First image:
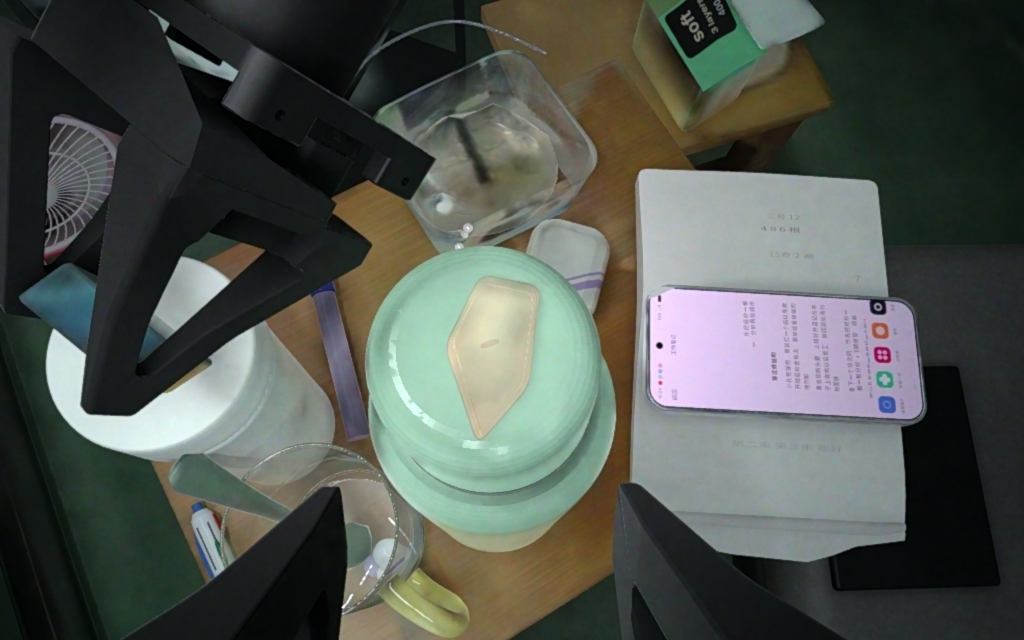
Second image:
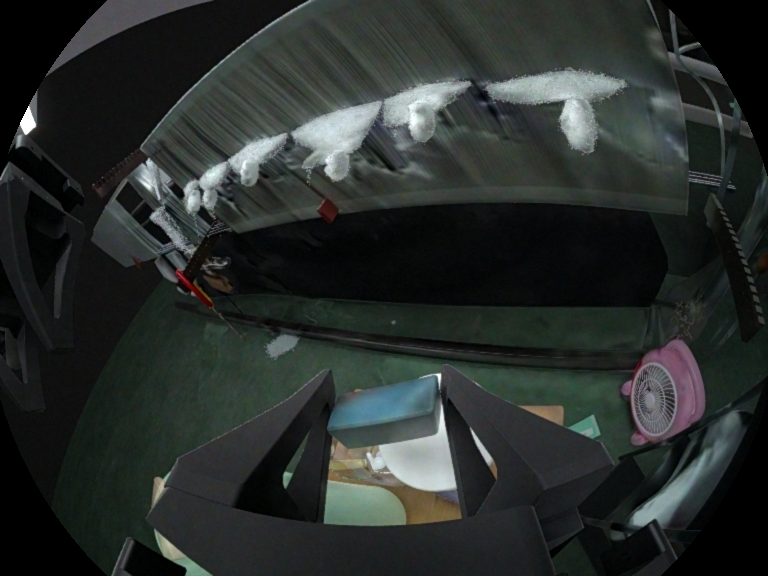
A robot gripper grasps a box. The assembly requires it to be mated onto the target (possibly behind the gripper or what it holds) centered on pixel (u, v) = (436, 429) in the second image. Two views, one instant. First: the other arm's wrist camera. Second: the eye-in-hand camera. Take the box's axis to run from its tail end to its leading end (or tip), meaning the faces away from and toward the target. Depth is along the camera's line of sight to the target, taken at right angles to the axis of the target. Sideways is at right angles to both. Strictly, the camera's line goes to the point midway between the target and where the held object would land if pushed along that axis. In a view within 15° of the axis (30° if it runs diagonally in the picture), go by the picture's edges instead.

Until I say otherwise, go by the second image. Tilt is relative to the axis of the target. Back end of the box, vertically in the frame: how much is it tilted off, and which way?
7°, up
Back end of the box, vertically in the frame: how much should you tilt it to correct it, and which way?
7°, down
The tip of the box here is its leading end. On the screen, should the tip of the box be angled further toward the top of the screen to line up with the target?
Yes
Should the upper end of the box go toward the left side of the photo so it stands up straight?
Yes
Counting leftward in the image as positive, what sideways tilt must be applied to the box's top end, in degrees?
6°
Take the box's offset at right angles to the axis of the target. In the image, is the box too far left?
Yes
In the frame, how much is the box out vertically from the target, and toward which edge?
4.1 mm, toward the bottom edge
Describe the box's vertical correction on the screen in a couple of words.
Move it up
